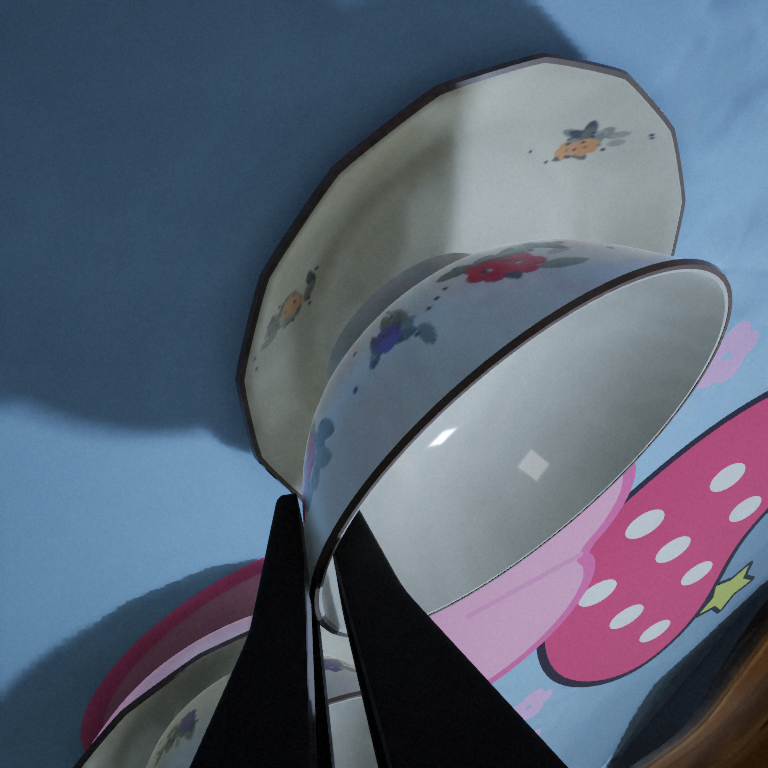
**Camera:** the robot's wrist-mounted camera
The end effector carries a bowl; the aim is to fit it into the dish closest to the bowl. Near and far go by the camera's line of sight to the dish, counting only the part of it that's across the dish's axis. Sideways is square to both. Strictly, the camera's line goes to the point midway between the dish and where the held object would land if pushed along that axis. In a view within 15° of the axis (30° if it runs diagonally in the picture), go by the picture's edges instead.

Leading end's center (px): [412, 334]
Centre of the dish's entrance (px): [484, 322]
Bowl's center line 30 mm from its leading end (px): [508, 442]
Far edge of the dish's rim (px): [571, 416]
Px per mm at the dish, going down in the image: 4.6
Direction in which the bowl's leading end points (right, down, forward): [-0.56, -0.67, 0.48]
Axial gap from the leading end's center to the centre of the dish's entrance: 7 mm
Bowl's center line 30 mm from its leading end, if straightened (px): [501, 428]
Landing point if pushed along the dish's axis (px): [394, 315]
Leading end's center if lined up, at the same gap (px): [503, 340]
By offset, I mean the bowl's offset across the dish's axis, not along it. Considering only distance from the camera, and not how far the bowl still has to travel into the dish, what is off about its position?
It is too close to the camera
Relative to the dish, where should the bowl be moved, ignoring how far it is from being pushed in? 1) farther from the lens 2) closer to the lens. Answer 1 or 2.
1
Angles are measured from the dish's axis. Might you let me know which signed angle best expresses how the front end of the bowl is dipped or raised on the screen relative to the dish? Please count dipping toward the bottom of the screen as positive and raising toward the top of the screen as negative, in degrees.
-2°
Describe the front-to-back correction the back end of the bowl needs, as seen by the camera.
Leaning toward the camera
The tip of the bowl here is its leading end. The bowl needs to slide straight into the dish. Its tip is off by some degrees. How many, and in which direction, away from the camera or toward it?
11 degrees, toward the camera.
